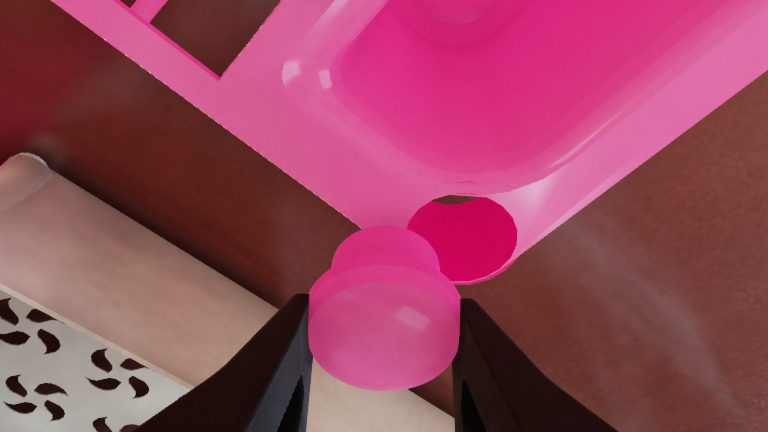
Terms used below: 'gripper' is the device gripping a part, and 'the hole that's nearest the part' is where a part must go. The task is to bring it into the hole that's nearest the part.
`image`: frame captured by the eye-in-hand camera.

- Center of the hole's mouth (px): (460, 239)
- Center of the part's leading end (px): (385, 269)
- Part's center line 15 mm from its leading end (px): (384, 320)
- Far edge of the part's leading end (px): (388, 309)
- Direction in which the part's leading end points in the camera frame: [0.02, -0.56, 0.83]
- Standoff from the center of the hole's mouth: 9.0 mm
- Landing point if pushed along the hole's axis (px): (386, 242)
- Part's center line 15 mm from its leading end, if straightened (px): (383, 321)
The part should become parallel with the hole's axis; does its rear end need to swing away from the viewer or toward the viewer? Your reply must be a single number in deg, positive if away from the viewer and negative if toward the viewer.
0.5
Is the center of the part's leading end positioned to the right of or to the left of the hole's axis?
Left
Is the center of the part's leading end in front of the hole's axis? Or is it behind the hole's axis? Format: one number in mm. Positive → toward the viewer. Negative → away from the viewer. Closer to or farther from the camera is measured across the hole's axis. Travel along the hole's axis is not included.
-0.4
